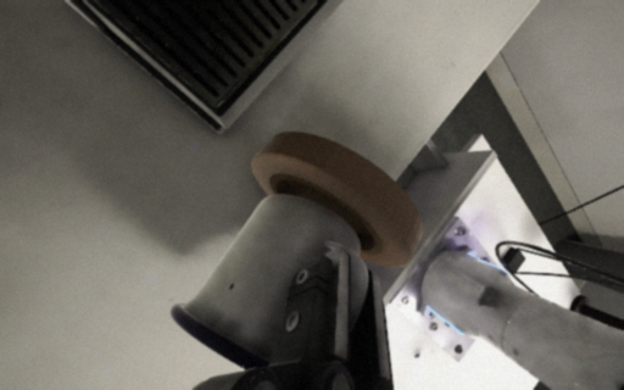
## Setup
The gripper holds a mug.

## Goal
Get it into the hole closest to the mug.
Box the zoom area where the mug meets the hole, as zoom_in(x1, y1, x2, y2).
zoom_in(190, 90, 480, 380)
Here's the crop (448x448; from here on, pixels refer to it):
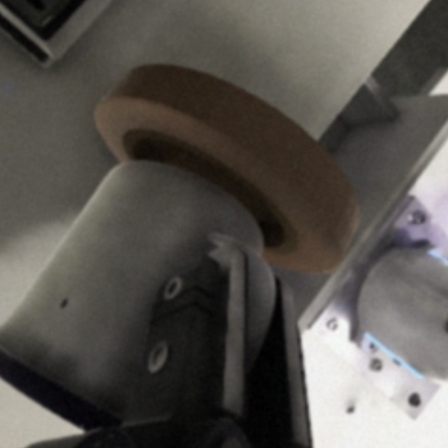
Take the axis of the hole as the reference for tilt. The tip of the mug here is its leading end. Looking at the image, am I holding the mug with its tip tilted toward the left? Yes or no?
Yes
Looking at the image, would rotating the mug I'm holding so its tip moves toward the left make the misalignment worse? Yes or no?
Yes
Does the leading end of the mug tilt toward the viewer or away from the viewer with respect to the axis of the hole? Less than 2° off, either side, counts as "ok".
away
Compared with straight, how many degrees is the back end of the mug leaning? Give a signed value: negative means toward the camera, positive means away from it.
-11.2°
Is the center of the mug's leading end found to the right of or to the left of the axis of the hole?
left
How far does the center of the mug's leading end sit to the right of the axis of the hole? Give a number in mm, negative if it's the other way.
-4
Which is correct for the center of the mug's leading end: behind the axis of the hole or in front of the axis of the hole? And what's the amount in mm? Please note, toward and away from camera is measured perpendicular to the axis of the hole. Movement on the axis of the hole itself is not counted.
Can't tell exactly from this view: somewhere between 2 mm in front and 12 mm behind. I'd look again from closer, or from another side.
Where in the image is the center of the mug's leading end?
(184, 210)
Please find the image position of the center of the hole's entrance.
(202, 197)
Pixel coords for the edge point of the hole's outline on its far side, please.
(191, 213)
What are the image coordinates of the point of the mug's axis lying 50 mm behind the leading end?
(134, 312)
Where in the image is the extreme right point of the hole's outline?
(277, 247)
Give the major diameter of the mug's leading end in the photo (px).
159 px
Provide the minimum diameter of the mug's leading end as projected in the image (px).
67 px
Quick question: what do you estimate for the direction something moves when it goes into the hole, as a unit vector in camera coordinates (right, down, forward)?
[0.54, -0.76, 0.35]
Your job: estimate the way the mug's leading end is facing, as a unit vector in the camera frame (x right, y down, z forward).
[0.40, -0.75, 0.53]
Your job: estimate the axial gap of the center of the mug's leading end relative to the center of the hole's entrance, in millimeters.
9 mm
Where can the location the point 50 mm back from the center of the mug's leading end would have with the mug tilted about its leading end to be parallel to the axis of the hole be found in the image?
(121, 304)
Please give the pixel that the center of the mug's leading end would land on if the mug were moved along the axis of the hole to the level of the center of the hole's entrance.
(194, 196)
